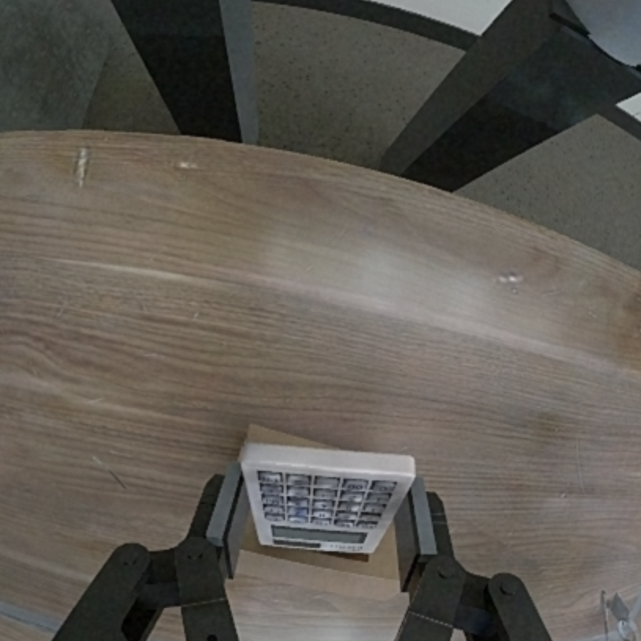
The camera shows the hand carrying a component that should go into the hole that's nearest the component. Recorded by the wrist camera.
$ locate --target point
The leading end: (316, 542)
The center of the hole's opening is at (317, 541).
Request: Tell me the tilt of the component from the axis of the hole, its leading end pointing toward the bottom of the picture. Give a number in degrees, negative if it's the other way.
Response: -7.3

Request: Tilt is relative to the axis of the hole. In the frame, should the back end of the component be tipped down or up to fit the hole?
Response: up

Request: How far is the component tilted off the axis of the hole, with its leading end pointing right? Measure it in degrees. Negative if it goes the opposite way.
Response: 15.6

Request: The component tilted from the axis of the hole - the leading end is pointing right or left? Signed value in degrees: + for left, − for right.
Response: -15.6

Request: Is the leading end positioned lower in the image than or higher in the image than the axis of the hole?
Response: Lower

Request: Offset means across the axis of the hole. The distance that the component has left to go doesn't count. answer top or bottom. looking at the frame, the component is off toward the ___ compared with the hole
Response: bottom

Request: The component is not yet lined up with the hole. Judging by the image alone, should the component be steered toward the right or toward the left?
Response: Toward the right

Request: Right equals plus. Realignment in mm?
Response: 6.9 mm

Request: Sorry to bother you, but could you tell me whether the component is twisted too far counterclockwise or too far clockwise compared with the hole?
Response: Counterclockwise
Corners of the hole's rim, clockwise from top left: (264, 517), (369, 541), (369, 562), (260, 540)
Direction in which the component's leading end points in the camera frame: [-0.05, 0.62, 0.79]
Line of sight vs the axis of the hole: 30.1 deg
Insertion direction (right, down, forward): [-0.32, 0.67, 0.67]
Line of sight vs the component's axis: 17.1 deg
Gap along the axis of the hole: 20.0 mm
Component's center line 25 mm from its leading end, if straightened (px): (334, 520)
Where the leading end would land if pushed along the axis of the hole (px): (305, 557)
